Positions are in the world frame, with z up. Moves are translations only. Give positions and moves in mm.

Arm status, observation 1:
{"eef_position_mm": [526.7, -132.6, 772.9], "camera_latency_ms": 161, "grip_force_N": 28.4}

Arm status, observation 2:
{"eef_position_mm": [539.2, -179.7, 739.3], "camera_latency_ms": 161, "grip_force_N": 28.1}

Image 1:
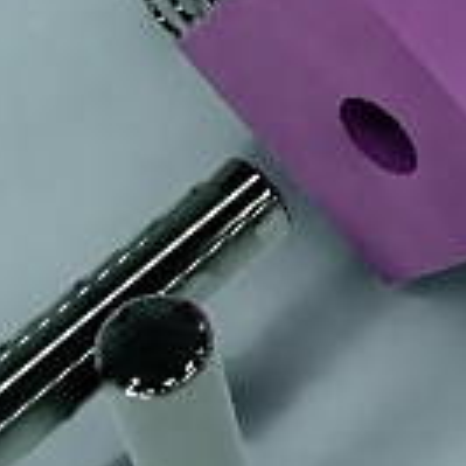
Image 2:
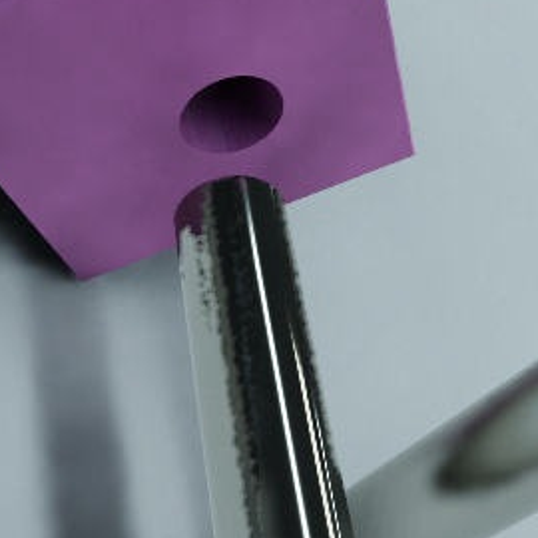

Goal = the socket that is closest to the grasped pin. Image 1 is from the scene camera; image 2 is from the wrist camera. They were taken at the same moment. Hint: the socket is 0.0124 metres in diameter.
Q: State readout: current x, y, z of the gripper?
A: [539.2, -179.7, 739.3]

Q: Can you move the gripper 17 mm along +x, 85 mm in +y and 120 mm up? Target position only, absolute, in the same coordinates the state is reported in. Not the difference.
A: [556.2, -94.7, 859.3]
